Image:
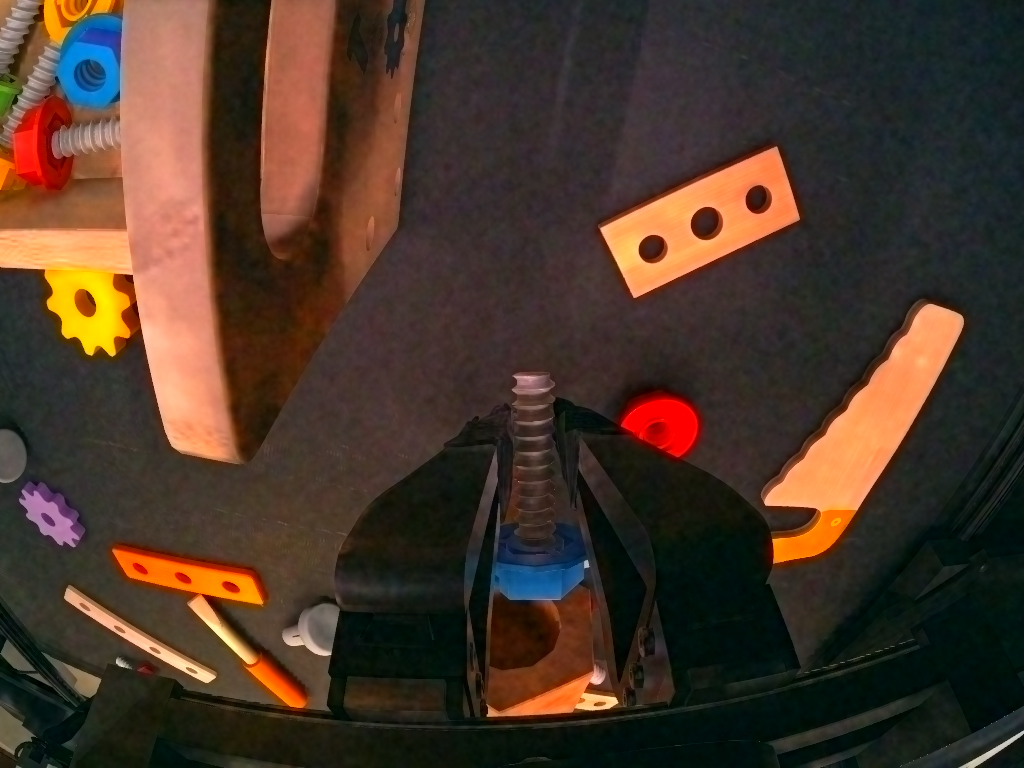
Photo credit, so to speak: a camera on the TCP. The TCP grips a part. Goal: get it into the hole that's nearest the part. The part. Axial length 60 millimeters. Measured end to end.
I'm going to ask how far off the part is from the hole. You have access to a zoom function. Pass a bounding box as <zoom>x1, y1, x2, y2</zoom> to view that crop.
<zoom>260, 170, 790, 700</zoom>
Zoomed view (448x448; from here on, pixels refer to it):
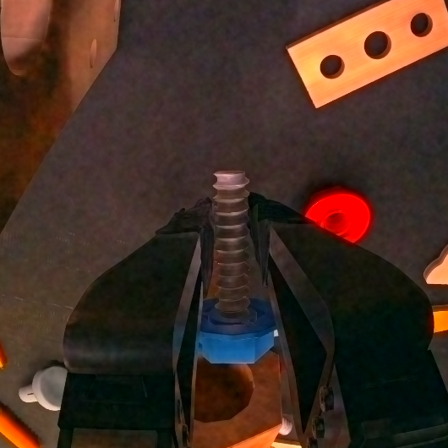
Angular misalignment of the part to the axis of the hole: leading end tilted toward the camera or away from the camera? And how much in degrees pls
toward, 26°
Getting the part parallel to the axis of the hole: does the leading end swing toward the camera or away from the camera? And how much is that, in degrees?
away, 26°
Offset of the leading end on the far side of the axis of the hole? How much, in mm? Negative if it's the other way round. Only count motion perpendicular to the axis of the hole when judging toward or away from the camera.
2
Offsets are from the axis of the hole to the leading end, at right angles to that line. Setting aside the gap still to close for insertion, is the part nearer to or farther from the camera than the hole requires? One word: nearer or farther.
farther
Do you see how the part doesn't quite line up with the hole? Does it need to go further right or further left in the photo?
It needs to go further left.
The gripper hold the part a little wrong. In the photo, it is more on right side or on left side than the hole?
Right side
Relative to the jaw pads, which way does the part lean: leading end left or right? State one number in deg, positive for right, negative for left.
-1
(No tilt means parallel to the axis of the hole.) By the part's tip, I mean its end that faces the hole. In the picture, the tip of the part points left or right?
right
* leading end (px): [232, 347]
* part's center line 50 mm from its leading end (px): [231, 203]
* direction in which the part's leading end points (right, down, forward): [0.02, 1.00, 0.09]
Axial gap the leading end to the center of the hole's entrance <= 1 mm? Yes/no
no
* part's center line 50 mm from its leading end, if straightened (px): [259, 237]
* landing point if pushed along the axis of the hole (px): [224, 379]
